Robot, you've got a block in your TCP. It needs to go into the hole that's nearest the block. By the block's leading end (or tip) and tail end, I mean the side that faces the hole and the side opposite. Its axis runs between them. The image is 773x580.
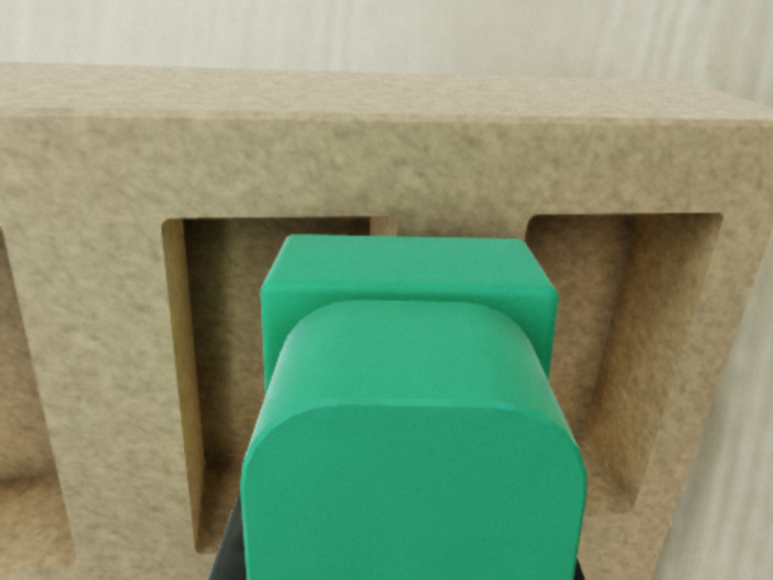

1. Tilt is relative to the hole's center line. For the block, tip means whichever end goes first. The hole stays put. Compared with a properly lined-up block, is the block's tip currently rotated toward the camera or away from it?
The tip is rotated 7.7° away from the camera.
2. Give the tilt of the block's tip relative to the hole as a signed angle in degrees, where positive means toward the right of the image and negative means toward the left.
+9.4°
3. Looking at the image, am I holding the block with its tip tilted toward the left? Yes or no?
No
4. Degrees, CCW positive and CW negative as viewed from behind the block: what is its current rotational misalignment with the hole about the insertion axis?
1.5°
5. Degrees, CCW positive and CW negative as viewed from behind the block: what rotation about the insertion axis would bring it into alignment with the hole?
-1.5°
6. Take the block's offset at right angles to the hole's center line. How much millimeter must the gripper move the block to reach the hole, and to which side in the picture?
16.0 mm to the left
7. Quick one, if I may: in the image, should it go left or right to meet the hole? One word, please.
left
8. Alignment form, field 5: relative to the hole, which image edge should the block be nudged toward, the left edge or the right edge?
Left edge
